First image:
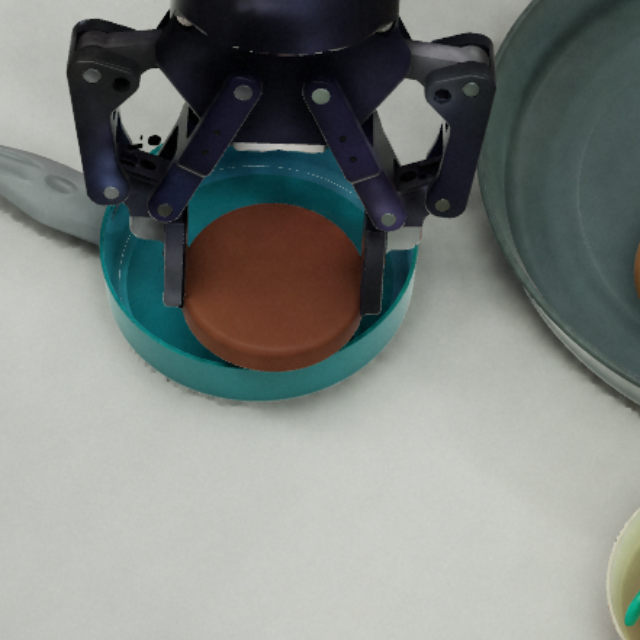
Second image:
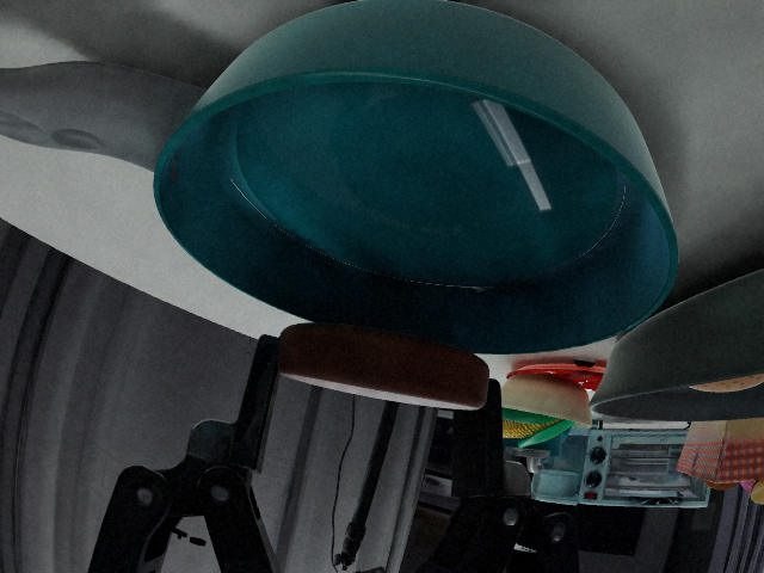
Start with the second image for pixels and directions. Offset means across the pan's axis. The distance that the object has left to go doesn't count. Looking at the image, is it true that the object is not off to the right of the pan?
Yes
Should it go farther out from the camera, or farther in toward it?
Farther in toward the camera, 32.5 mm.
